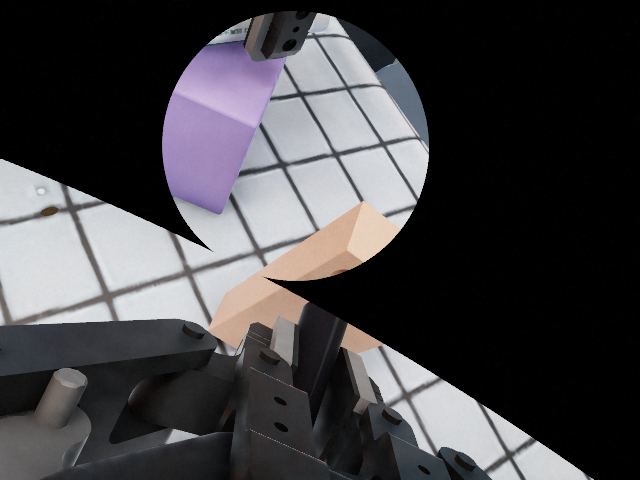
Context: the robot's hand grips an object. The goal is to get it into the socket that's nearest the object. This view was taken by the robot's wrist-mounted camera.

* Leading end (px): [325, 315]
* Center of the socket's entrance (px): [352, 285]
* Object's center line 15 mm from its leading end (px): [311, 354]
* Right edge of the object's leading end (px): [348, 323]
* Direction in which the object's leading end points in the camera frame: [0.27, -0.69, 0.67]
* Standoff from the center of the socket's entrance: 12.0 mm
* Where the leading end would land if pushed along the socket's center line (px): [335, 284]
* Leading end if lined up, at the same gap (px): [342, 316]
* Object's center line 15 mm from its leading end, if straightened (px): [311, 356]
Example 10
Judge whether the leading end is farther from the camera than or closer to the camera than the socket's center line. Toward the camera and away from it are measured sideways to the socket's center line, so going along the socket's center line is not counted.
Farther
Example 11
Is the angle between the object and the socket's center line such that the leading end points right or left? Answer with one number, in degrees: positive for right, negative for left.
-0.1
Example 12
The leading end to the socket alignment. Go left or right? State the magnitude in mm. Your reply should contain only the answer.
5.3 mm right
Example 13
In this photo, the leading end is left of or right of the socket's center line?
Left
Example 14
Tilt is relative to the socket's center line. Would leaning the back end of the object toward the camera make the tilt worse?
Yes
